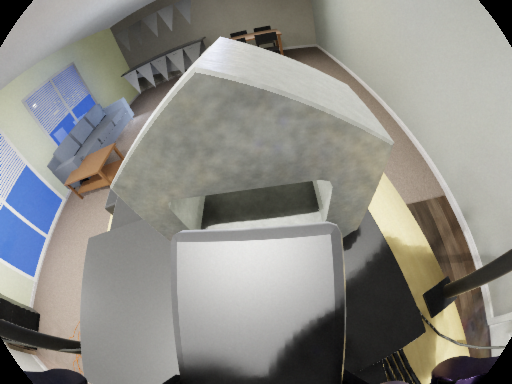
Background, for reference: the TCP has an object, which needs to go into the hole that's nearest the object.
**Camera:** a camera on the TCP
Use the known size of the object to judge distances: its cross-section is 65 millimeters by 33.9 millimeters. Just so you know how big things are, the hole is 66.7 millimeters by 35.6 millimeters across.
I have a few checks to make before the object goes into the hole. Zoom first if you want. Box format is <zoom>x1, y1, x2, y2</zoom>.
<zoom>130, 94, 420, 384</zoom>
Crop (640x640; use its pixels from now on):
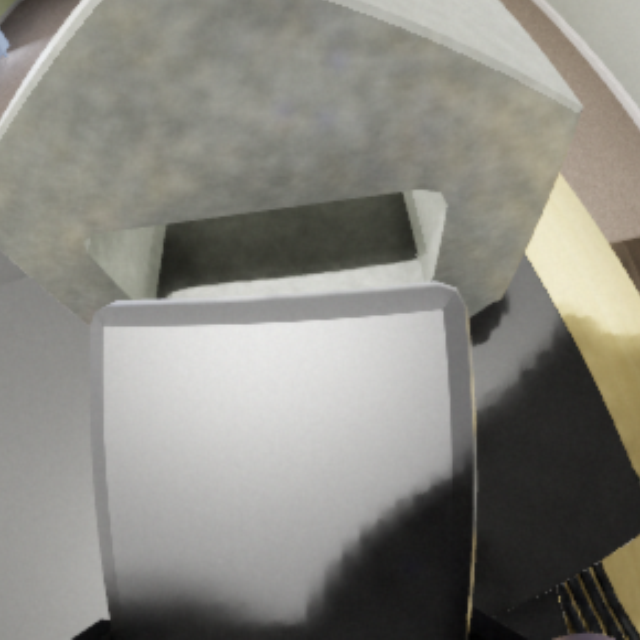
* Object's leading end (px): [278, 303]
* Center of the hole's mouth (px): [268, 268]
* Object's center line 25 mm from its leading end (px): [283, 434]
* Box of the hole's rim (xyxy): [73, 185, 450, 318]
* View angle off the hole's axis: 59°
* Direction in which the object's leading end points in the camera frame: [-0.04, -0.95, 0.31]
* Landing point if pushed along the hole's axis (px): [277, 272]
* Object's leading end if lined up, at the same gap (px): [269, 299]
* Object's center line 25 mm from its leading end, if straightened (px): [281, 434]

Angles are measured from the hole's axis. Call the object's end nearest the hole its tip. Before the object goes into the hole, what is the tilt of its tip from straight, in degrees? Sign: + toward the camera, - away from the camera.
+19°

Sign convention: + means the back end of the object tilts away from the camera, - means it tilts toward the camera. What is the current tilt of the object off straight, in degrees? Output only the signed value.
+19

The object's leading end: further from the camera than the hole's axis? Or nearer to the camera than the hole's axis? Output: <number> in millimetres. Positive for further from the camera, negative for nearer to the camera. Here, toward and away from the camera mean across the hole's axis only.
2

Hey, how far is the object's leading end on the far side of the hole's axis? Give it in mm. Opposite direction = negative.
2

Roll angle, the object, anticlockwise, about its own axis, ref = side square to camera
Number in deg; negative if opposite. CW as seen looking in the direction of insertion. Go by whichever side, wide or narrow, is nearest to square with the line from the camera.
9

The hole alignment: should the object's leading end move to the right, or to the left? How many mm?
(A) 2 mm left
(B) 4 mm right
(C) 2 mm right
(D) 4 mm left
A

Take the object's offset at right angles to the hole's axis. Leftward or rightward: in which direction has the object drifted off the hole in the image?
Rightward
